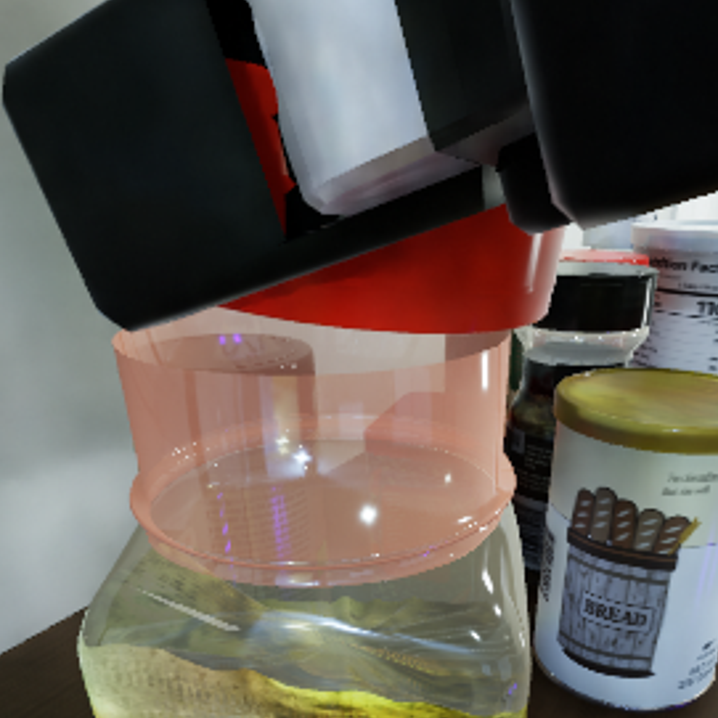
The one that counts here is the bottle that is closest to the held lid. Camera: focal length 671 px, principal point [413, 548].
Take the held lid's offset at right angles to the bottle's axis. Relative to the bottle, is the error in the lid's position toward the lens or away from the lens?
Away from the lens
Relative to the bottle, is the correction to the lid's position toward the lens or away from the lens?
Toward the lens
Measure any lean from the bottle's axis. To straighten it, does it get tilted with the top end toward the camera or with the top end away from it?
Top away
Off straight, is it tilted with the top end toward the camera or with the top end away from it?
Top toward
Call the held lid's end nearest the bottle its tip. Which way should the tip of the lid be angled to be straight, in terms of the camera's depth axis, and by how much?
Toward the camera, 4.0°
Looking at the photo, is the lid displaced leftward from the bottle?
No
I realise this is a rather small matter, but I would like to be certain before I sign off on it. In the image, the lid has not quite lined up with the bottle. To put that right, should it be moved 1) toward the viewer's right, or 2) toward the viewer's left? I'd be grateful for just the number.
2
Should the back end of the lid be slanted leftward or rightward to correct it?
It should be slanted leftward.
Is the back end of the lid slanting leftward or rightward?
It slants rightward.
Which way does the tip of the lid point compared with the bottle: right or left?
Left
